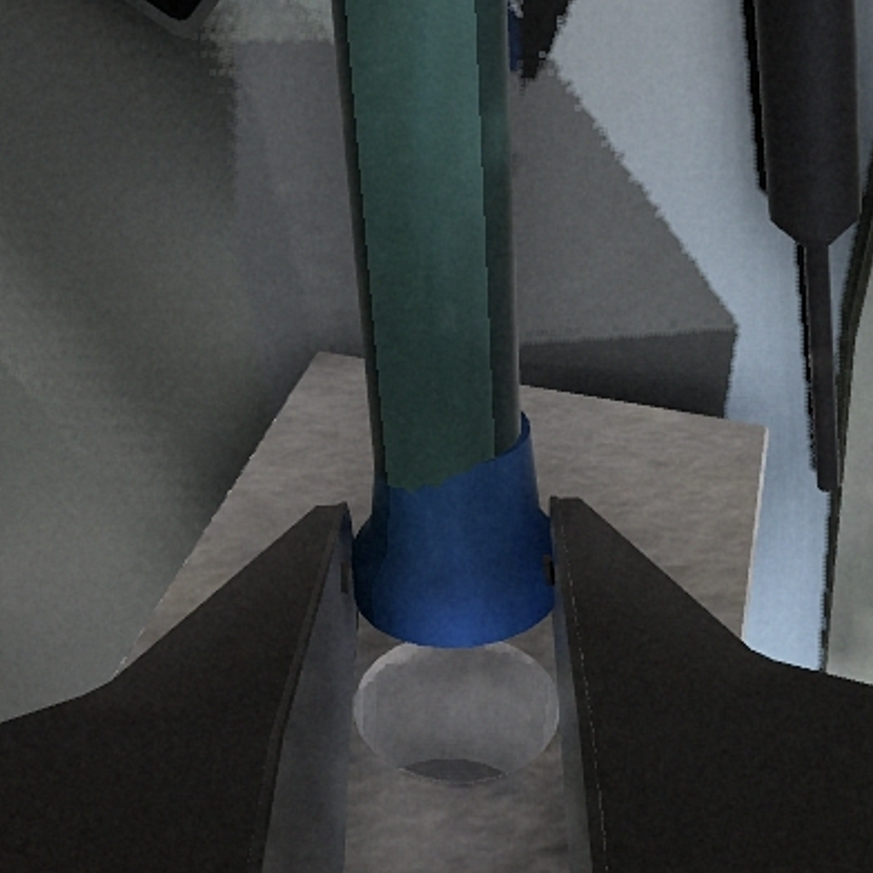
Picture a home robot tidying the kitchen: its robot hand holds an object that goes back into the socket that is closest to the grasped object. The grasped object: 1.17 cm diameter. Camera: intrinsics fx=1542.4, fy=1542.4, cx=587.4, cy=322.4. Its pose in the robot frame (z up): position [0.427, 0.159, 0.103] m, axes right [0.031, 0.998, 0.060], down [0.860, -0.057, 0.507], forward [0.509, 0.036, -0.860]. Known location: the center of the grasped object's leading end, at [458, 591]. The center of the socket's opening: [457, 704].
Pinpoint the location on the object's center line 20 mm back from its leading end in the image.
[440, 276]
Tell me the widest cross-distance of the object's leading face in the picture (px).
208
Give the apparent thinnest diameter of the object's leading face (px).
134
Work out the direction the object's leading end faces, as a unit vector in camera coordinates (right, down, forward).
[0.00, 0.87, 0.49]
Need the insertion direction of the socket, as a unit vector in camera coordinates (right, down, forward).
[-0.09, 0.86, 0.50]
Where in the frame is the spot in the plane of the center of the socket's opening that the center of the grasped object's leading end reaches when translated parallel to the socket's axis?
[450, 723]
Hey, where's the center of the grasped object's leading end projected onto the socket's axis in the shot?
[466, 573]
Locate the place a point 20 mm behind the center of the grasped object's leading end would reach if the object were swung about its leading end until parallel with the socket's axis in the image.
[478, 279]
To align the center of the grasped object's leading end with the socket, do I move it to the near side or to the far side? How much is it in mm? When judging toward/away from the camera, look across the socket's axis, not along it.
1.6 mm to the far side
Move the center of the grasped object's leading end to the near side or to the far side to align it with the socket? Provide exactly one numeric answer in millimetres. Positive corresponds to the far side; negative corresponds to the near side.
1.6
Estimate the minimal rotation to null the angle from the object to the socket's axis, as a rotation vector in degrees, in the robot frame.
[0, 1, -5]
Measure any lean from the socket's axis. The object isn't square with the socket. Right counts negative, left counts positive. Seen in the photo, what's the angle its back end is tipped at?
5°
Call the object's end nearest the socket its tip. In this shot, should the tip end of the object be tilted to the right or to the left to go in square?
It should be tilted to the left.
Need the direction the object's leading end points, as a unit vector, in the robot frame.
[1.00, -0.03, 0.02]
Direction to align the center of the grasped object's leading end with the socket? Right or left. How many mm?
0.4 mm right
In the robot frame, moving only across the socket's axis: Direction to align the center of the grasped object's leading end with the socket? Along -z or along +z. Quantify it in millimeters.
1.6 mm -z
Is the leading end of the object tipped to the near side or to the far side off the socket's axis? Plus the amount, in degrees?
1° to the near side
